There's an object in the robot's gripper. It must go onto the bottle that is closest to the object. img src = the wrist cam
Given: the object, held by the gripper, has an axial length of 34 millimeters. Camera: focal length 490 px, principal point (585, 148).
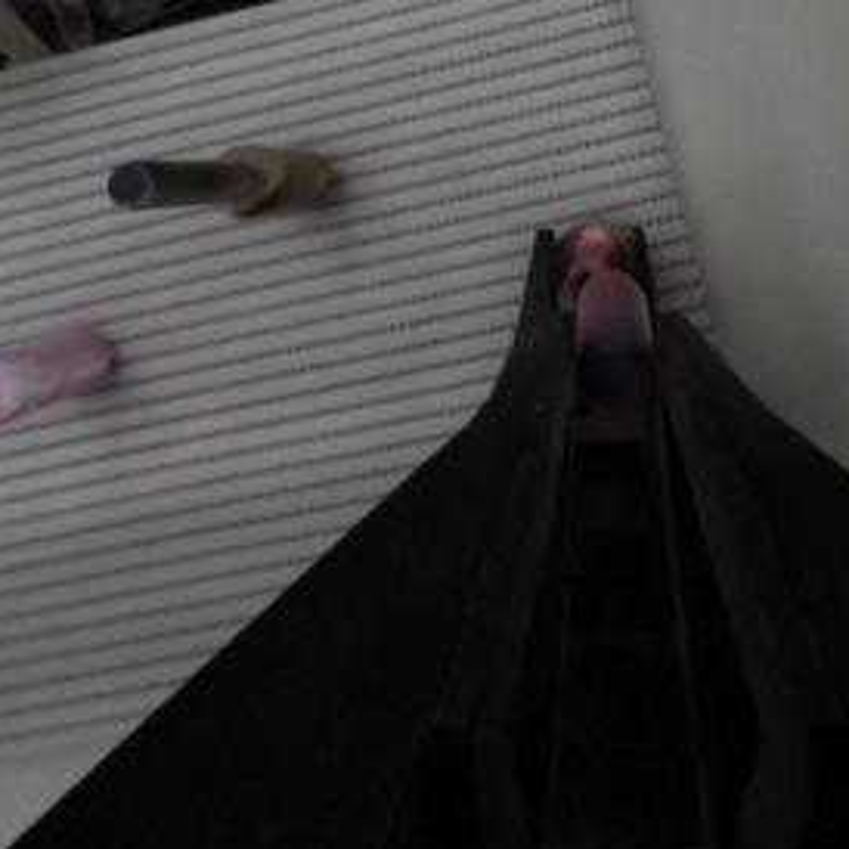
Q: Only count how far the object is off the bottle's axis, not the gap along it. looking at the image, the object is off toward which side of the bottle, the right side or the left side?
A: the right side
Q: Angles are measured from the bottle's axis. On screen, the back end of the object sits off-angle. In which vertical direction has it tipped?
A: Down
